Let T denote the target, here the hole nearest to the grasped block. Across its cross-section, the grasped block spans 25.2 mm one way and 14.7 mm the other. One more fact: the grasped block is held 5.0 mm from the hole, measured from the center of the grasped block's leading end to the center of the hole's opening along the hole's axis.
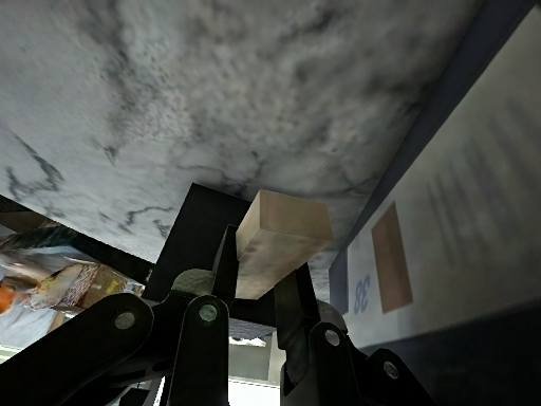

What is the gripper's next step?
Twist the grasped block 9 degrees clockwise, as seen from its back end. Then push it straight in.
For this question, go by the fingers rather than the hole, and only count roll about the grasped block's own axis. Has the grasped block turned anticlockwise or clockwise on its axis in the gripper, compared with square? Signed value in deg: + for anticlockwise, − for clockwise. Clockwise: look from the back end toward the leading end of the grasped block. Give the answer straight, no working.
8
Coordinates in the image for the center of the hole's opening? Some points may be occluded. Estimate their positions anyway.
(233, 288)
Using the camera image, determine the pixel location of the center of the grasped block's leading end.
(236, 284)
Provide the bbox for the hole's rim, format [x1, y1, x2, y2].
[205, 267, 259, 309]
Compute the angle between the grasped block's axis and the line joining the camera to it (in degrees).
22
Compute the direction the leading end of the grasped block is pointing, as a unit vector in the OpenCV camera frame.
[-0.37, 0.56, 0.74]
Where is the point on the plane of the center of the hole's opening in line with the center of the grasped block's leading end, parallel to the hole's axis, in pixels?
(233, 287)
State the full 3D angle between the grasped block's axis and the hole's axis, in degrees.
0
